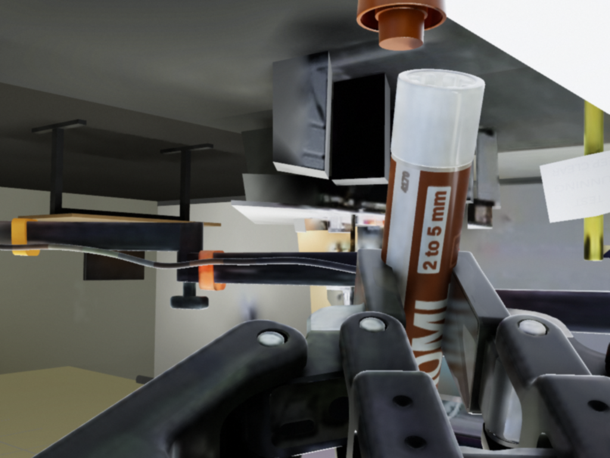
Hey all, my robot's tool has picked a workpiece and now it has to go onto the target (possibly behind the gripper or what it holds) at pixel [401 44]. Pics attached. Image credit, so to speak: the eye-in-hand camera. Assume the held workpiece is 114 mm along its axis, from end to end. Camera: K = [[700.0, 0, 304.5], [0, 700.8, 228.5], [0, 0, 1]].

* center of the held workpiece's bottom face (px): (441, 78)
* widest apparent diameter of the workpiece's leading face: 87 px
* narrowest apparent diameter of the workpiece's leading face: 19 px
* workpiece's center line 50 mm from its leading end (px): (414, 288)
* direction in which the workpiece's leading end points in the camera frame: [0.04, -0.90, -0.43]
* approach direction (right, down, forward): [0.01, -1.00, 0.04]
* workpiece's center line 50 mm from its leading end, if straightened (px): (440, 321)
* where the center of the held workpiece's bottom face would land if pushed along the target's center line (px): (441, 42)
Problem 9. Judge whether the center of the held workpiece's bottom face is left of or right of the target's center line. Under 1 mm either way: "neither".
right
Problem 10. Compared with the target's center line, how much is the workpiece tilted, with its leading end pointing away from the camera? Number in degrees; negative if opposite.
-27.2
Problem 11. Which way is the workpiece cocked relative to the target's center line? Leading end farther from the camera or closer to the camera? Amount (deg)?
closer, 27.2°
